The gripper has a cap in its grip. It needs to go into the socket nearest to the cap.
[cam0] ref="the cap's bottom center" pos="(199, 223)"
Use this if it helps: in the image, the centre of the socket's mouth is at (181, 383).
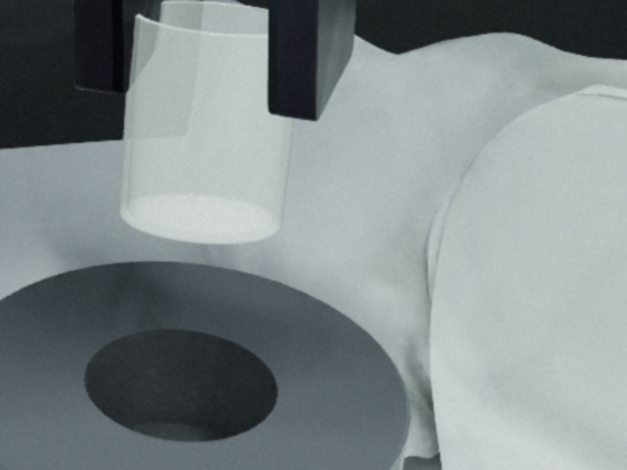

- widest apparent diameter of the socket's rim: 194 px
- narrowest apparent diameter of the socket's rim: 111 px
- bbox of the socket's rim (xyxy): [84, 329, 277, 441]
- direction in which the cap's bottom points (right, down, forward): [-0.09, 0.95, 0.29]
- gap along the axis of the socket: 27 mm
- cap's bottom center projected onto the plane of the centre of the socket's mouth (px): (182, 383)
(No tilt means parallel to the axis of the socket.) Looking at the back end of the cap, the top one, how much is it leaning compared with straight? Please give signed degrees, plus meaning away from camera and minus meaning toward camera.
+16°
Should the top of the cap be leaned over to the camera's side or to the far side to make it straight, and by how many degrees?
To the camera's side, 16 degrees.
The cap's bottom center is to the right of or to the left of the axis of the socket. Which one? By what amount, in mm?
0 mm
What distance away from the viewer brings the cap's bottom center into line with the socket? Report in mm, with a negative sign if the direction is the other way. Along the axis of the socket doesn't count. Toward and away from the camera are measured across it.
0
